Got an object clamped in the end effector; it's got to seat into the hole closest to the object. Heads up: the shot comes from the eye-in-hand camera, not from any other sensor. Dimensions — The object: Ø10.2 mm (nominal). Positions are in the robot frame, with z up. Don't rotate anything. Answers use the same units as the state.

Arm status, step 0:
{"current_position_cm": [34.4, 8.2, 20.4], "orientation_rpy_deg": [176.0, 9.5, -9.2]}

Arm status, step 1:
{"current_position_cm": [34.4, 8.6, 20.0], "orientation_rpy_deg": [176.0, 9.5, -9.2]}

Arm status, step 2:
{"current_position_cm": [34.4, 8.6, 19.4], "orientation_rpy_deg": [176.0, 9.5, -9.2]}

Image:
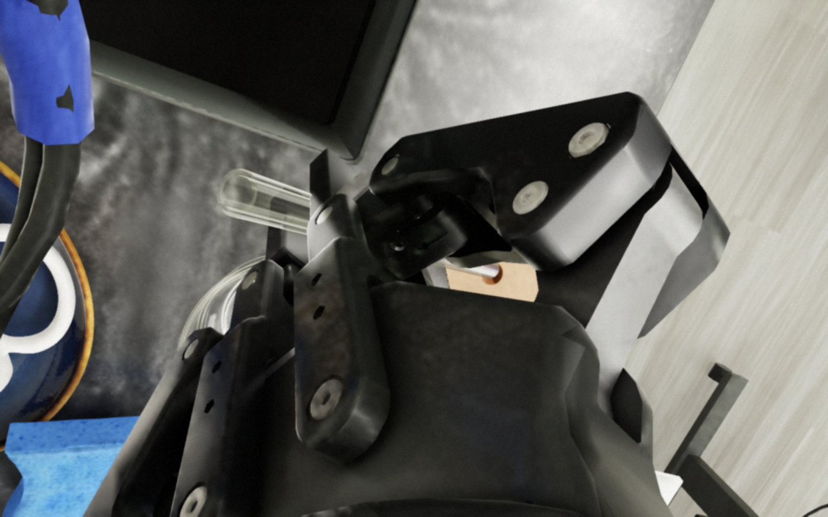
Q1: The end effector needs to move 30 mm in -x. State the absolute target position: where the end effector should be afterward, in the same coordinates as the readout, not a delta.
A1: [31.4, 8.6, 19.4]
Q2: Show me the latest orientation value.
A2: [176.0, 9.5, -9.2]
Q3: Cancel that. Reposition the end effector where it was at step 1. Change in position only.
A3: [0.0, 0.0, 0.6]
